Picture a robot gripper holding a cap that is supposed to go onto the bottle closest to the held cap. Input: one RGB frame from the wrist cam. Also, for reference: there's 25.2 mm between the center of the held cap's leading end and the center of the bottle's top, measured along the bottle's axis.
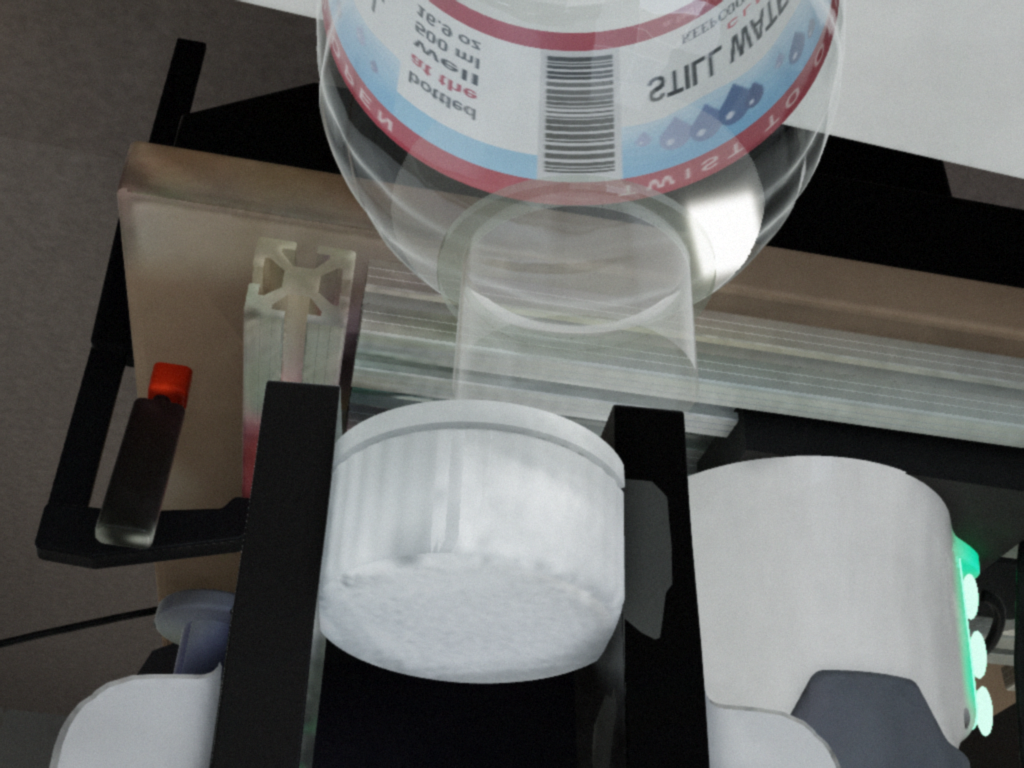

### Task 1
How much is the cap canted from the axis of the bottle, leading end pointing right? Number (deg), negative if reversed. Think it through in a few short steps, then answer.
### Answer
Leading end at (476, 485)
10 mm back along its center line: (470, 582)
If it were straight, that would be at (470, 583)
The difference has a component of 0.4 px right
At about 11.2 px/mm, that's 0.4 / 11.2 = 0.0 mm
Its tail end leans asin(0.0 / 10) = 0° that way
Answer: 0

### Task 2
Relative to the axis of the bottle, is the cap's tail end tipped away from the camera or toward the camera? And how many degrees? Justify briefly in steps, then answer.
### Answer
Leading end at (476, 485)
10 mm back along its center line: (470, 582)
If it were straight, that would be at (470, 583)
The difference has a component of 0.9 px toward the camera
At about 4.74 px/mm, that's 0.9 / 4.74 = 0.2 mm
Its tail end leans asin(0.2 / 10) = 1° that way, so its leading end points away from the camera
Answer: 1° toward

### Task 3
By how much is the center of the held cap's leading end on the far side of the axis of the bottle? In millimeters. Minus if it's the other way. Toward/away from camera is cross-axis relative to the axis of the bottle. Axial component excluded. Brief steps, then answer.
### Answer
Leading end at (476, 485), bottle at (575, 283)
Gap along the axis ≈ 25.2 mm
Pushed straight on, it lands at (489, 277)
Its miss has a component of 3.4 px toward the camera
Scale that way ≈ 5.98 px/mm
Offset = 3.4 / 5.98 = 0.6 mm
Answer: -0.6

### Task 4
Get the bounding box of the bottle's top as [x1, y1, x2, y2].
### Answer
[435, 185, 715, 363]

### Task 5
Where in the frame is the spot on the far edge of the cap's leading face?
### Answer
(478, 554)

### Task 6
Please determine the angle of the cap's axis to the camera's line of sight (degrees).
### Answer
60

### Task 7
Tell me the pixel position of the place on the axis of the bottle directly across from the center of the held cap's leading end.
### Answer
(573, 491)
